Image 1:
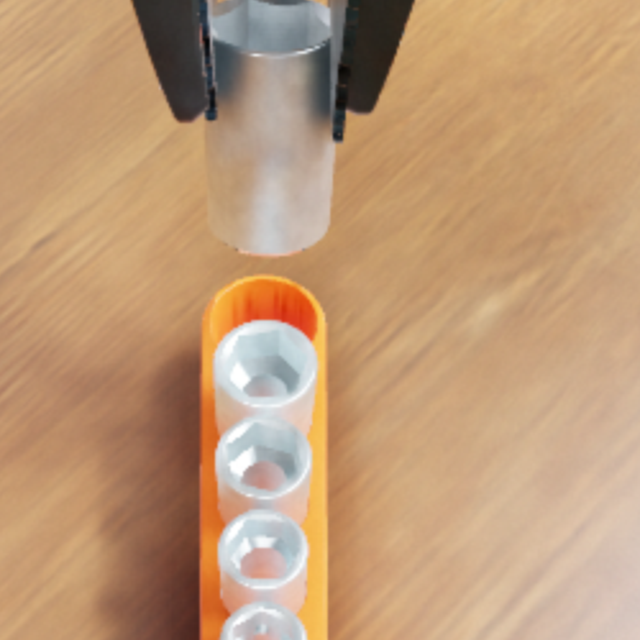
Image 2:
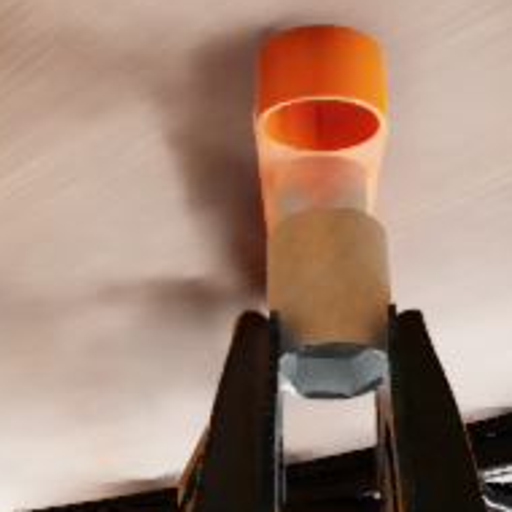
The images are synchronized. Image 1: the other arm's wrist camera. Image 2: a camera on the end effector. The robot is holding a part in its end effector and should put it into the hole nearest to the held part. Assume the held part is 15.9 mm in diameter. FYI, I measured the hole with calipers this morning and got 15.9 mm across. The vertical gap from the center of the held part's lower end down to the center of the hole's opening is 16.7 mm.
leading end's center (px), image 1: [268, 223]
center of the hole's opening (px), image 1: [263, 322]
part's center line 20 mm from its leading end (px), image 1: [272, 27]
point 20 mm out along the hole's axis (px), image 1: [264, 198]
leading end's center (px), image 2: [327, 238]
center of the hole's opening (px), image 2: [321, 126]
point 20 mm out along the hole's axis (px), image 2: [324, 261]
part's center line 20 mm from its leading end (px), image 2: [333, 369]
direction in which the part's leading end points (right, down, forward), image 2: [-0.05, -0.66, 0.75]
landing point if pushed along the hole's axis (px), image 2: [324, 127]
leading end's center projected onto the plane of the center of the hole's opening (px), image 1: [266, 323]
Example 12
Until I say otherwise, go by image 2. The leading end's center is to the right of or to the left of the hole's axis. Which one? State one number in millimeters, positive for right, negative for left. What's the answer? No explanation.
0.5
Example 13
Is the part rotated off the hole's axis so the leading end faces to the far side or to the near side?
far side
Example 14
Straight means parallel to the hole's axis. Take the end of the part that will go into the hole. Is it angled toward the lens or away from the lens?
Away from the lens
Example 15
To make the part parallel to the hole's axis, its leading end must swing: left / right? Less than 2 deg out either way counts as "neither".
neither
